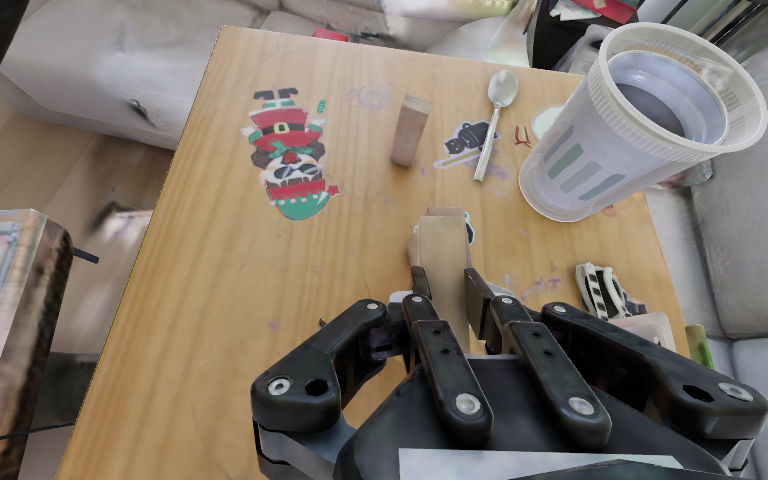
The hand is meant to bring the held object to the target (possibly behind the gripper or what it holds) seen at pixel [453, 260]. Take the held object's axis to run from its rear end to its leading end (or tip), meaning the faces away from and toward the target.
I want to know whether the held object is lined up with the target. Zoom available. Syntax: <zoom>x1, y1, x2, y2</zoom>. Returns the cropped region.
<zoom>310, 170, 610, 470</zoom>
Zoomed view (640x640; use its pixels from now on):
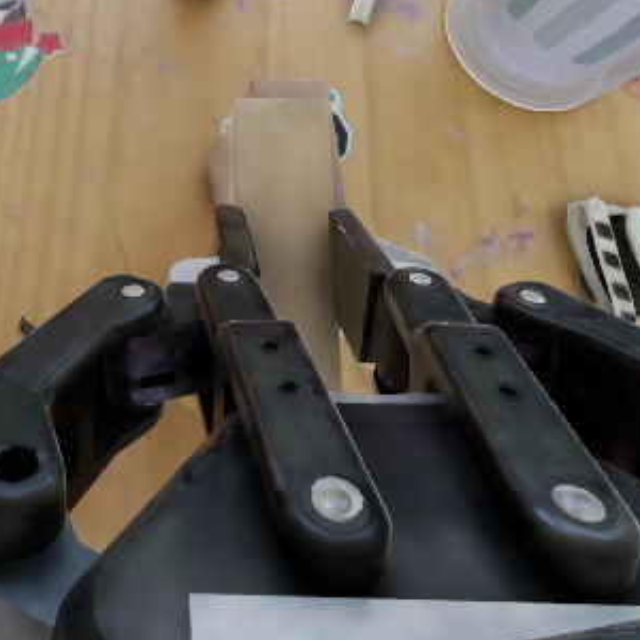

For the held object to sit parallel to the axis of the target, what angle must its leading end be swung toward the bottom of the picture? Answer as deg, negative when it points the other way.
+6.5

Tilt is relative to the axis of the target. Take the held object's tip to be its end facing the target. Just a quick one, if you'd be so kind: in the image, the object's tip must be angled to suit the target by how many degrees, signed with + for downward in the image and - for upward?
+6.5°

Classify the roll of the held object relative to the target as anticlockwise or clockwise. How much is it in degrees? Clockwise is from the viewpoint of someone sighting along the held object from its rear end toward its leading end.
3.7 deg clockwise

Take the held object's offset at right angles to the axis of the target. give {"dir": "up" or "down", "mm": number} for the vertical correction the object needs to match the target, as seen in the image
{"dir": "up", "mm": 19.0}

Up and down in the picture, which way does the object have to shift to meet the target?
Up

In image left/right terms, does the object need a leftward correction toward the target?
No

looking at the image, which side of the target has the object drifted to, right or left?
left
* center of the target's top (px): [305, 192]
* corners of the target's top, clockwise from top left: [250, 76], [328, 77], [368, 323], [278, 326]
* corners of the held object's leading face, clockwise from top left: [229, 114], [315, 116], [328, 399], [231, 396]
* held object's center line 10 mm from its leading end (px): [282, 244]
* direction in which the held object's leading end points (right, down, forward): [0.01, 0.26, 0.96]
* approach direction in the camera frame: [-0.11, 0.37, 0.92]
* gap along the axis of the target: 7.7 mm
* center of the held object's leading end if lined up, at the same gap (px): [314, 183]
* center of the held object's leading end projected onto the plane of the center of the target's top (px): [268, 255]
